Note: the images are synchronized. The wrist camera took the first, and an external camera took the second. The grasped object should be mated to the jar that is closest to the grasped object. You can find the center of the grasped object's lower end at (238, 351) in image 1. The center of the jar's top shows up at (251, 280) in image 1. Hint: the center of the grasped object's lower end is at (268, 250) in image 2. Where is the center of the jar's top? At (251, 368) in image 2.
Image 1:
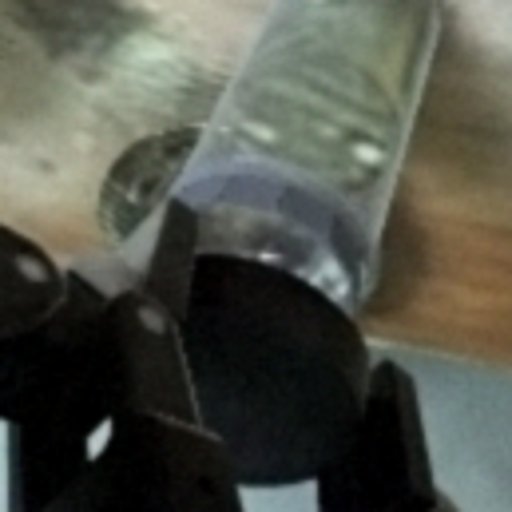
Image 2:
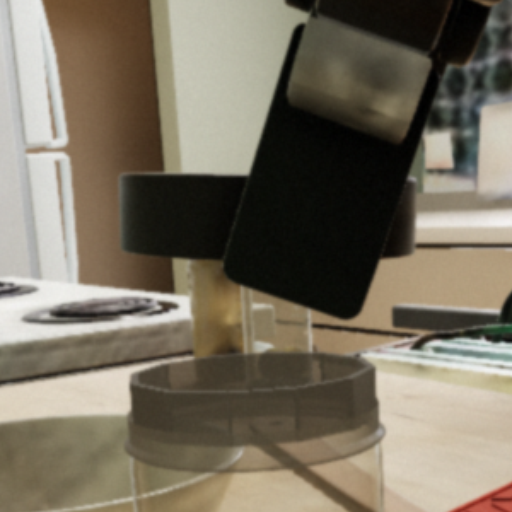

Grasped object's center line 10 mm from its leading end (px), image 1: (224, 393)
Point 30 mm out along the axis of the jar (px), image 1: (206, 397)
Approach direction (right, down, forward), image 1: [0.26, -0.65, 0.71]
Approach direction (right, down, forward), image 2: [0.06, 0.96, 0.27]
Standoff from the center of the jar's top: 20.6 mm
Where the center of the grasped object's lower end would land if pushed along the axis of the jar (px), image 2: (275, 368)
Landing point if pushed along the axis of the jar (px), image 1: (267, 273)
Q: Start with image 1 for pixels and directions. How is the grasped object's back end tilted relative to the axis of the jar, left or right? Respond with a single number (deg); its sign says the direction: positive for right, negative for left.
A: 2
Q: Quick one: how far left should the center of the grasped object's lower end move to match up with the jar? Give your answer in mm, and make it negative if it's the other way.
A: 2.6
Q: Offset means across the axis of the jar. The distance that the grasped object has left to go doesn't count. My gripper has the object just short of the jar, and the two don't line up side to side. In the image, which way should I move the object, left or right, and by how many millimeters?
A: Left, 2.6 mm
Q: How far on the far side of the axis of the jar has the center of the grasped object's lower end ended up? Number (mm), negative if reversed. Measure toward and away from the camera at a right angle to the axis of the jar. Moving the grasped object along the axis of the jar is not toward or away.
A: -3.7
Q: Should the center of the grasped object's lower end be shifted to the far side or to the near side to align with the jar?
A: Far side
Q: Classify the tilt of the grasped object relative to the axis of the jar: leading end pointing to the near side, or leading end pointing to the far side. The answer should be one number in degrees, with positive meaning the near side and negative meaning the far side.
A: -4
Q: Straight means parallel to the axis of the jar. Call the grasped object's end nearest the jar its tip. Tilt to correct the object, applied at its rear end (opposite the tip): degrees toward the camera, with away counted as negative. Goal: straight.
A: -4°
